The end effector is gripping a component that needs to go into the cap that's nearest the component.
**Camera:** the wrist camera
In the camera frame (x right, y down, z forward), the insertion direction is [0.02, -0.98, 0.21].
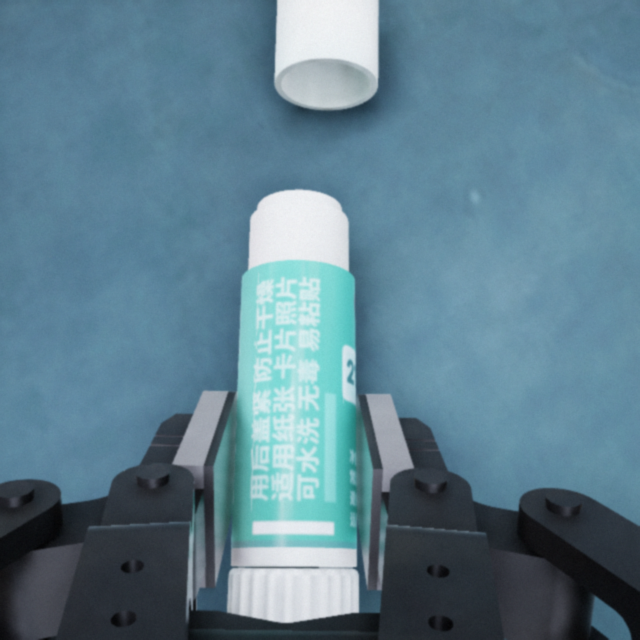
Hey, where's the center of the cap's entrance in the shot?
(326, 86)
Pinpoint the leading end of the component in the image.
(299, 209)
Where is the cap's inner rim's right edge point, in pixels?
(371, 87)
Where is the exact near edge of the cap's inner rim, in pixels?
(327, 62)
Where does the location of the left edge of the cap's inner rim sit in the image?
(281, 85)
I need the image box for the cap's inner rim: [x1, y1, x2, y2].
[282, 62, 370, 107]
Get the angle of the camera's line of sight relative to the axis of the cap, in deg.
61
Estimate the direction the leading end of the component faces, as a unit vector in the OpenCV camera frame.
[0.01, -0.95, 0.31]
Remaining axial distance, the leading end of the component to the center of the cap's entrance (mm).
35.3 mm
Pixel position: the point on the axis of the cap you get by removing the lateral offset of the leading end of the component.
(323, 224)
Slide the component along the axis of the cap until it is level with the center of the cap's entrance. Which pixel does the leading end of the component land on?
(303, 63)
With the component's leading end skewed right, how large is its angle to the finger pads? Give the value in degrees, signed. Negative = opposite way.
0
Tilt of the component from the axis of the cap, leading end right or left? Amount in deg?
1° left
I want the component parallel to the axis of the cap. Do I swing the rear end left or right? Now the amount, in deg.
1° left
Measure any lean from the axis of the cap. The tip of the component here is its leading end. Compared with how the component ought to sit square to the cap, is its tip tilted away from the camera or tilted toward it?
Away from the camera
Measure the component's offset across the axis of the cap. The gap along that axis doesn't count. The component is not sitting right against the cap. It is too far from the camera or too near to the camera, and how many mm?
Too near to the camera, by 10.1 mm.
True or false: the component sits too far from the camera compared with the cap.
False
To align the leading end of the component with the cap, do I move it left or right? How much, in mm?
5.5 mm right
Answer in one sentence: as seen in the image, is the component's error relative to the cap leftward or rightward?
Its error is leftward.
